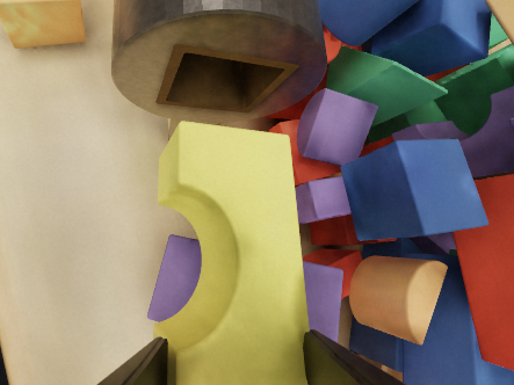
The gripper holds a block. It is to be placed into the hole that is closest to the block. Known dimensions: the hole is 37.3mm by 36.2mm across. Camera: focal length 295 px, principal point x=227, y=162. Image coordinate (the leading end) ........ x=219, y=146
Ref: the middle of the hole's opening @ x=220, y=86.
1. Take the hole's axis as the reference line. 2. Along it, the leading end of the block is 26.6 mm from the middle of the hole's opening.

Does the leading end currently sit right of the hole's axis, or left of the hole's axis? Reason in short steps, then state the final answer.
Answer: Leading end at x=219, y=146, hole at x=220, y=86
Gap along the axis ≈ 26.6 mm
Pushed straight in, it lands at x=215, y=78
Its miss has a component of 4.8 px left
Scale that way ≈ 2.6 px/mm
Offset = 4.8 / 2.6 = 1.8 mm
Answer: Left

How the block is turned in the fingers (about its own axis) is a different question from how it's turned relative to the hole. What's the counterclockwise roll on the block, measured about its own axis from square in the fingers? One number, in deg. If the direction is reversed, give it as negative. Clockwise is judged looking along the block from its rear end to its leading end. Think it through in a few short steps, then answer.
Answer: Across its leading end, its midline runs from x=167, y=141 to x=264, y=151
Square in the fingers, that would run from x=167, y=148 to x=270, y=144
So it's rolled about 22° clockwise
Answer: -22

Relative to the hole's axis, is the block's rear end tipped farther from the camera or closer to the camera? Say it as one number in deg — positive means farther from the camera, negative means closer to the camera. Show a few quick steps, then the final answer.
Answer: If it were straight, the block would be seen about 73° from end-on
It's seen about 69° from end-on
Its rear end leans 73 - 69 = 4° closer to the camera, so its leading end points farther from the camera
Answer: -4

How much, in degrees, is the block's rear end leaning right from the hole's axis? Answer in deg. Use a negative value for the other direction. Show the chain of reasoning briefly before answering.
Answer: Leading end at x=219, y=146
50 mm back along its center line: x=223, y=301
If it were straight, that would be at x=227, y=299
The difference has a component of 3.2 px left
At about 3.25 px/mm, that's 3.2 / 3.25 = 1.0 mm
Its rear end leans asin(1.0 / 50) = 1° that way, so its leading end points right
Answer: -1

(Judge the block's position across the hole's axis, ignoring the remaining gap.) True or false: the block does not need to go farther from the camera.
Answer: False

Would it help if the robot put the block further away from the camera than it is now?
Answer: Yes

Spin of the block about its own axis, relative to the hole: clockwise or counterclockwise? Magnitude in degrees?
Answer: Clockwise, 1°

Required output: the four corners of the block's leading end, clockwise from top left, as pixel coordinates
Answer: x=179, y=118, x=290, y=133, x=244, y=164, x=158, y=157

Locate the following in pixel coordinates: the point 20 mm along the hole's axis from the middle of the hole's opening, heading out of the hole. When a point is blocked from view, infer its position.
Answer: x=223, y=134

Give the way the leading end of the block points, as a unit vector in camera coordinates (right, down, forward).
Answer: [-0.04, -0.95, 0.30]

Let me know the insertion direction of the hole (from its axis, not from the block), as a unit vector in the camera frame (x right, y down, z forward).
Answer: [-0.06, -0.97, 0.24]

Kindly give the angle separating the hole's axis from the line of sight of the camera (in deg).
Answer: 62°

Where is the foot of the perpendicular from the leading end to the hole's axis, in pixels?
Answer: x=224, y=151
